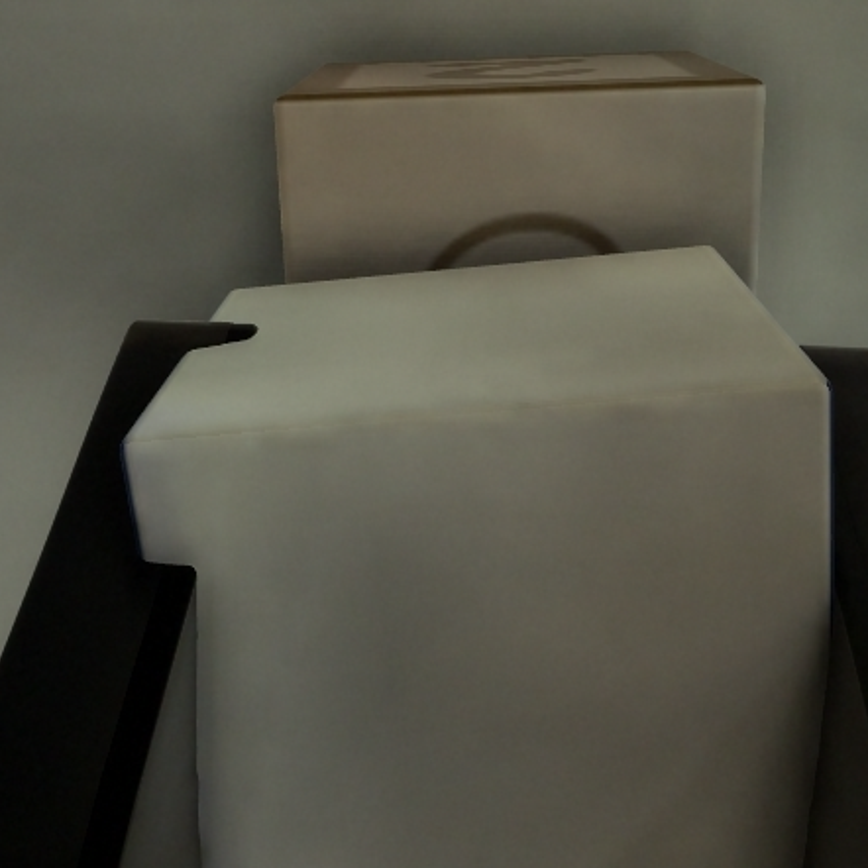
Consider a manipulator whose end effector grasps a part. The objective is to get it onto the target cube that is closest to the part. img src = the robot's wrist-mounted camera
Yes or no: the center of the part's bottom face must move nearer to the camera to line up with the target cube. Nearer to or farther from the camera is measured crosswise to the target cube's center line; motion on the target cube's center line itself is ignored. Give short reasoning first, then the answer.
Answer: Leading end at (488, 494), target cube at (520, 329)
Gap along the axis ≈ 2.9 mm
Pushed straight on, it lands at (487, 479)
Its miss has a component of 146.4 px further from the camera
Scale that way ≈ 14.63 px/mm
Offset = 146.4 / 14.63 = 10.0 mm
=> Yes
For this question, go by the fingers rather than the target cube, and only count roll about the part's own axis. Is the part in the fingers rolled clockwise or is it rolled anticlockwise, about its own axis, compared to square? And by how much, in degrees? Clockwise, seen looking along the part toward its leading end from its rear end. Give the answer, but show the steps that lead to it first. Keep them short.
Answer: Across its leading end, its midline runs from (258, 513) to (723, 475)
Square in the fingers, that would run from (256, 486) to (722, 502)
So it's rolled about 7° anticlockwise
=> Anticlockwise, 7°
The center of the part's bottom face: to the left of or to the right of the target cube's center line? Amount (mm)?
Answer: Left, 2.9 mm
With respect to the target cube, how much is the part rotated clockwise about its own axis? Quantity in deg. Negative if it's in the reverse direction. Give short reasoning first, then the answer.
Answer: Across its leading end, its midline runs from (258, 513) to (723, 475)
Matched to the target cube, that would run from (257, 499) to (723, 489)
So it's rolled about 4° anticlockwise
=> -4
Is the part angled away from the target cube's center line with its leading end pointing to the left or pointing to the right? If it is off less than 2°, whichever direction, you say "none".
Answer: none
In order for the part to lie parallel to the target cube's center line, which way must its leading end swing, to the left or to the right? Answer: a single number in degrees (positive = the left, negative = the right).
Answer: 0
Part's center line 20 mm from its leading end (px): (493, 630)
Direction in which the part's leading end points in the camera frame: [0.04, -0.33, 0.94]
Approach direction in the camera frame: [0.04, -0.34, 0.94]
